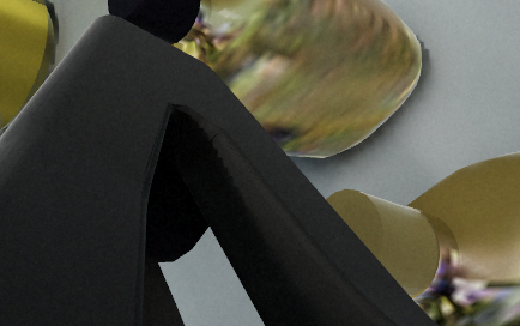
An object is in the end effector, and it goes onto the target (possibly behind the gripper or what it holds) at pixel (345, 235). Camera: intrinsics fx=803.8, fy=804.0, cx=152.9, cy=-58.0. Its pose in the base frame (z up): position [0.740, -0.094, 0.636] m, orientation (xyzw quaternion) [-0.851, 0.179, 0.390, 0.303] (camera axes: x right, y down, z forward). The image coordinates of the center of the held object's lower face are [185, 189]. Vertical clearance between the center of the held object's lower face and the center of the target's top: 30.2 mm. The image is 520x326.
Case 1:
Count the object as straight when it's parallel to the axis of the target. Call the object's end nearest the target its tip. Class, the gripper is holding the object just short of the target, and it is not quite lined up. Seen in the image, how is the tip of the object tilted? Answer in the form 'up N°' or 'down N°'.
down 6°
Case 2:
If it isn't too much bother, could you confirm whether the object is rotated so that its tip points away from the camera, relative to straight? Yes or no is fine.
No
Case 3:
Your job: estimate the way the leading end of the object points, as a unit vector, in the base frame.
[0.06, -0.16, -0.99]
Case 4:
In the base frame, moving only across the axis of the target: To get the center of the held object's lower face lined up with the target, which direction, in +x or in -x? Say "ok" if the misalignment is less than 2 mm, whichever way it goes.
-x
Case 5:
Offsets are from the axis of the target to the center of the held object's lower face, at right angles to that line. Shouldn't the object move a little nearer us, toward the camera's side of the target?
No
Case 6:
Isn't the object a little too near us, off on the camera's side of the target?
Yes
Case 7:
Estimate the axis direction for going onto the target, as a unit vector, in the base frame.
[0.00, 0.00, -1.00]
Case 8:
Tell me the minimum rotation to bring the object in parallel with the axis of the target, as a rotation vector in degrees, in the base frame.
[9, 3, 0]
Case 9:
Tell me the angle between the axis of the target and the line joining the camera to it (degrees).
40
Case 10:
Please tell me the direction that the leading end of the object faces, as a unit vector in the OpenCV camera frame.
[0.81, 0.46, 0.37]
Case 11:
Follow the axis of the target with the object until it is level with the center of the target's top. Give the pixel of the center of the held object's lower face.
[369, 243]
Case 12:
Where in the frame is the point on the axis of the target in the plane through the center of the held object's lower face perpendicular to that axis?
[163, 182]
